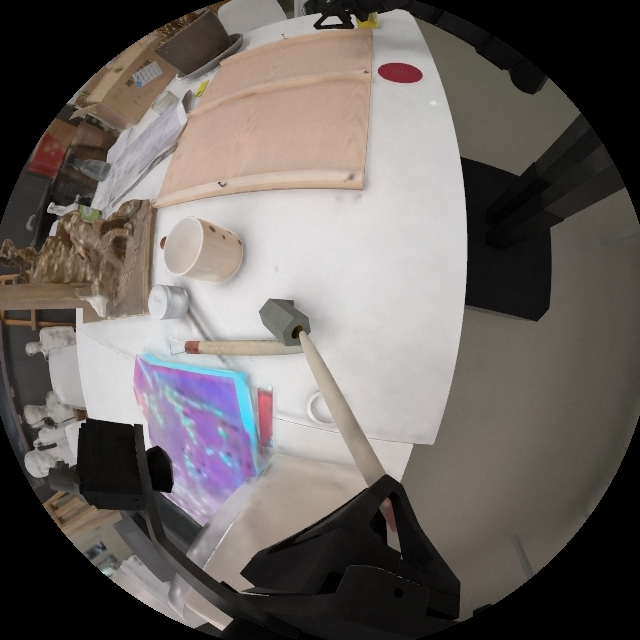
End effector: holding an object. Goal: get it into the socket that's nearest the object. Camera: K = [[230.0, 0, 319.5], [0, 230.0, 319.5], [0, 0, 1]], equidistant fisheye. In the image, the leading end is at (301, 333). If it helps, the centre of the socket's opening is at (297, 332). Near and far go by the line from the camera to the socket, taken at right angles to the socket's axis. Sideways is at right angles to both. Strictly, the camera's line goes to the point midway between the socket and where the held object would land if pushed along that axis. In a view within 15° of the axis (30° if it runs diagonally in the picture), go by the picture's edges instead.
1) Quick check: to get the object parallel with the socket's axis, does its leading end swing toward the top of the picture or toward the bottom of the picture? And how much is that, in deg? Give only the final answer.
down, 15°
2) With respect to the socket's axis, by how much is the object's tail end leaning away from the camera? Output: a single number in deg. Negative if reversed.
-10
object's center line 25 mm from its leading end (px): (308, 347)
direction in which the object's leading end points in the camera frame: [-0.34, -0.52, 0.78]
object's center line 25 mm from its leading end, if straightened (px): (316, 344)
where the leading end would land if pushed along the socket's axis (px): (298, 330)
